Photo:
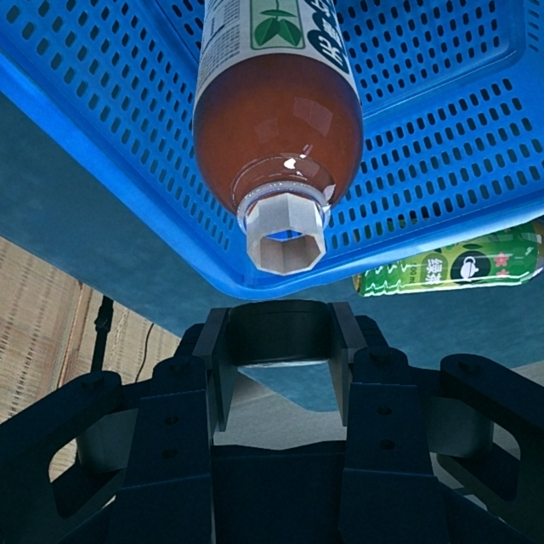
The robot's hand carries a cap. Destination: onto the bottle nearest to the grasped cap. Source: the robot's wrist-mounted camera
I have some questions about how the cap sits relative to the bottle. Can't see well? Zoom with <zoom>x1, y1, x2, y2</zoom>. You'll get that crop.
<zoom>130, 200, 360, 430</zoom>
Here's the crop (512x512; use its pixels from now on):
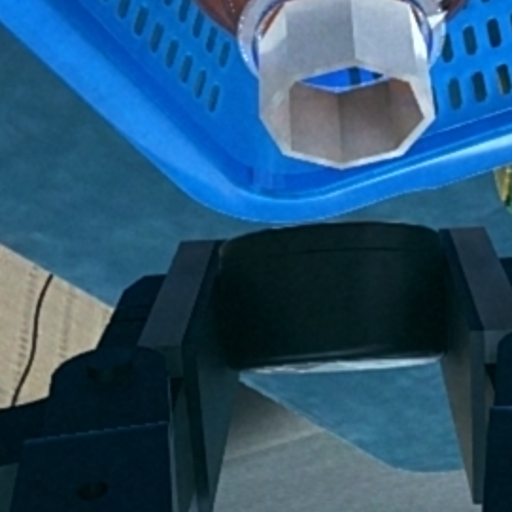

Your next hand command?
Swing the cap's rear end 22° to the near side, pivoting on its leading end. Move the cap 3.6 mm right and 4.9 mm to the near side. Then slide it straight on.

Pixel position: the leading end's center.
(330,241)

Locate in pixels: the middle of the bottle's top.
(348,118)

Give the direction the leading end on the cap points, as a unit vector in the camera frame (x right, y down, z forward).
[-0.05, -0.97, 0.24]

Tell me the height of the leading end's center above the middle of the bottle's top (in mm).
17.6

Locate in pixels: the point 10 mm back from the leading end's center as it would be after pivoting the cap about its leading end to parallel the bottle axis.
(334,305)

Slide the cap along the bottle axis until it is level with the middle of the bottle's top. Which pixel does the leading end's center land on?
(324,140)
